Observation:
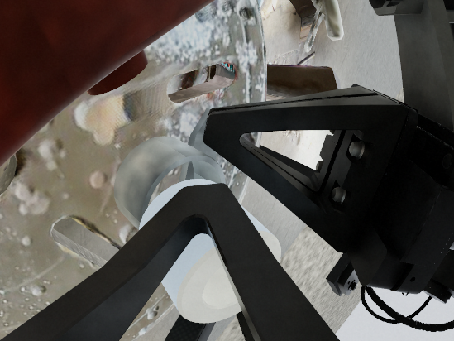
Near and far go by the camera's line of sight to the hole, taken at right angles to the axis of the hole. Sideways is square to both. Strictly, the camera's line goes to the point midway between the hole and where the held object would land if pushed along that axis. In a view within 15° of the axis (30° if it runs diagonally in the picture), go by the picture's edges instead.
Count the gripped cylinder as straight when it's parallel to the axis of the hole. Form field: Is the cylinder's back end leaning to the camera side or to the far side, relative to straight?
The back end leans 6° to the camera side.
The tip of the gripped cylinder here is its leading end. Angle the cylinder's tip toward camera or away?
toward
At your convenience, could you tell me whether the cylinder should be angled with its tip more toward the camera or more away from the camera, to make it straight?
Toward
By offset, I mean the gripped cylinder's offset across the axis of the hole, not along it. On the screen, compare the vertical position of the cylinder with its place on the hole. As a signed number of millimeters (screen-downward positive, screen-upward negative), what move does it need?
-5 mm
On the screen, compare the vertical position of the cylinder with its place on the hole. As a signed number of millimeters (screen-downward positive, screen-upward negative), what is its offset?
+5 mm
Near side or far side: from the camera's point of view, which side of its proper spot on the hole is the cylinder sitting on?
Near side
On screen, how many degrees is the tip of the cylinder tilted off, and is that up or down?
9°, up
